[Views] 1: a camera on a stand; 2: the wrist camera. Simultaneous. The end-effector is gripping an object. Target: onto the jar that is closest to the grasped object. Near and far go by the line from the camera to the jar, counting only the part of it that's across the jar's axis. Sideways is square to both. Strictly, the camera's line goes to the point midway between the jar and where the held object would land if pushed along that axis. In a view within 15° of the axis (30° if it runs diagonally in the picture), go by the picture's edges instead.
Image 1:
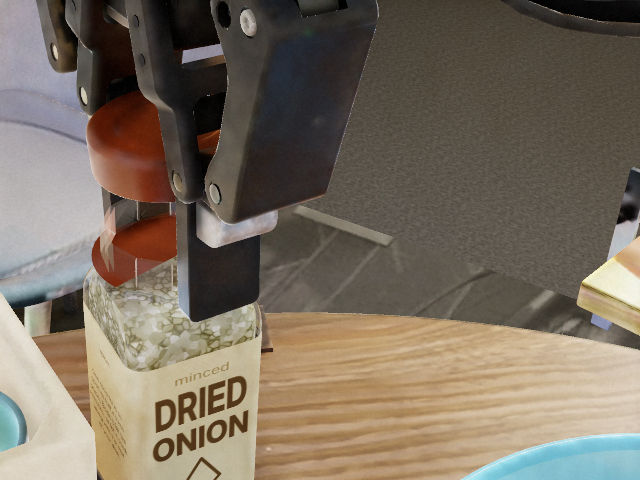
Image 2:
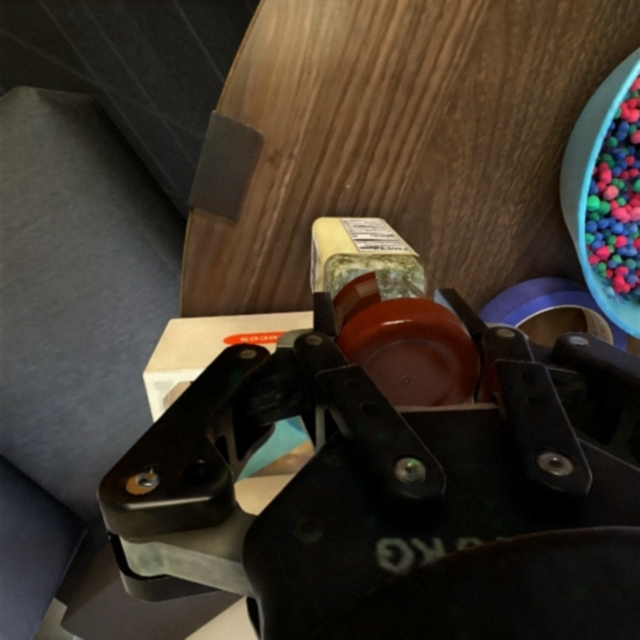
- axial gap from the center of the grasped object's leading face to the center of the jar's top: 19.9 mm
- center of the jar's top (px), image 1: (170, 224)
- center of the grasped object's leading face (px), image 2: (399, 357)
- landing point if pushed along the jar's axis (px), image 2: (385, 329)

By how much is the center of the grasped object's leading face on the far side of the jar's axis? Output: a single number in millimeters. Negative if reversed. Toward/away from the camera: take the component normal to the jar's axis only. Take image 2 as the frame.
-2.1

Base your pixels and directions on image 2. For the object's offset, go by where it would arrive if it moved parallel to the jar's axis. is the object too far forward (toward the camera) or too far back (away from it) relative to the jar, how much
too far forward, 2.1 mm
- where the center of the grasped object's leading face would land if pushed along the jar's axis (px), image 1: (175, 221)
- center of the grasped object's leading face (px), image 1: (175, 159)

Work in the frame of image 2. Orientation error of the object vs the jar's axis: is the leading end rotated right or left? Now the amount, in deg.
5° right

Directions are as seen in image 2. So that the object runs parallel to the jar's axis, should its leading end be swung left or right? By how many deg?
5° left
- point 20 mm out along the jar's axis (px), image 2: (401, 362)
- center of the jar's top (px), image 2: (387, 334)

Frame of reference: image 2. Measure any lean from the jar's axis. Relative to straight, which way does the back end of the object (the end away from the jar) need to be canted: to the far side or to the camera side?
Camera side
